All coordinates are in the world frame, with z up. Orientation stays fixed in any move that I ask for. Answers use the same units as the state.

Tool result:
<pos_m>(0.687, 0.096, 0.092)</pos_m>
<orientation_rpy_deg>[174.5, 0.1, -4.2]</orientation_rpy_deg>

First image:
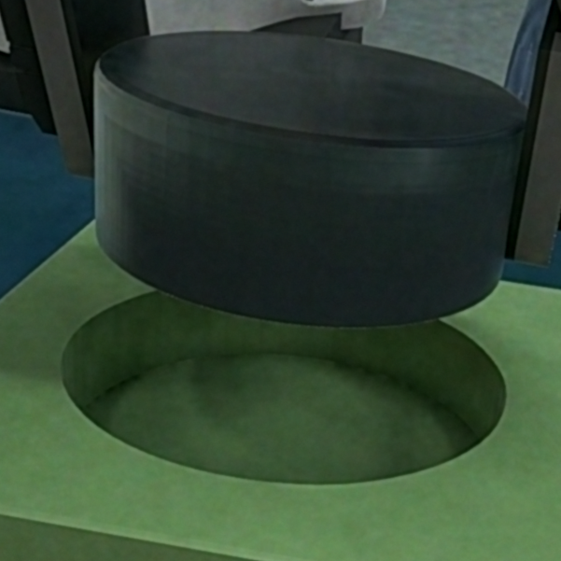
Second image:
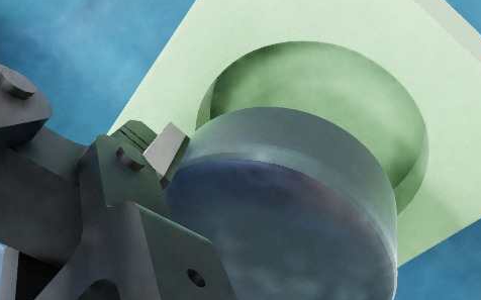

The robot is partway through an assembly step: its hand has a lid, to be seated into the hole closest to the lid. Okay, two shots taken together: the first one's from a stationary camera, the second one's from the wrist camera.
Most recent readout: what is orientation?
[174.5, 0.1, -4.2]
